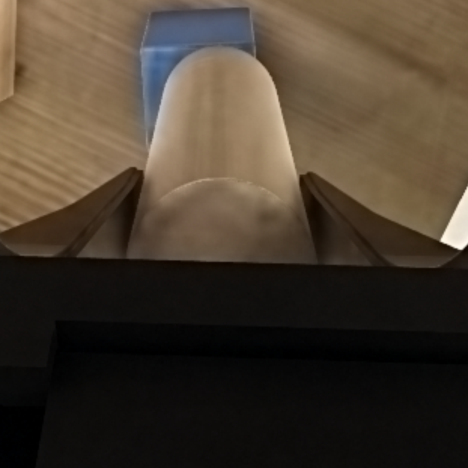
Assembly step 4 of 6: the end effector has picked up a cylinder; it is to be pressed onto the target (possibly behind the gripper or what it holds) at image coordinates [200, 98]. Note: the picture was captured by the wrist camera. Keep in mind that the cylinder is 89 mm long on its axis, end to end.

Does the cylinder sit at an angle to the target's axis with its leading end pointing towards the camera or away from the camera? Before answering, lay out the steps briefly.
Leading end at (219, 103)
50 mm back along its center line: (220, 178)
If it were straight, that would be at (221, 210)
The difference has a component of 31.1 px towards the camera
At about 4.88 px/mm, that's 31.1 / 4.88 = 6.4 mm
Its back end leans asin(6.4 / 50) = 7° that way, so its leading end points away from the camera
Answer: away
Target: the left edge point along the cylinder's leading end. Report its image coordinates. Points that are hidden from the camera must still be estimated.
(162, 102)
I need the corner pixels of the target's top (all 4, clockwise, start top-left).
(139, 46), (255, 41), (260, 150), (146, 155)
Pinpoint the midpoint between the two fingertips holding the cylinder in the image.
(214, 189)
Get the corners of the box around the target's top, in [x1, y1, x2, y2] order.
[139, 41, 260, 155]
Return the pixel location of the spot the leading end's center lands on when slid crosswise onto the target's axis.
(200, 102)
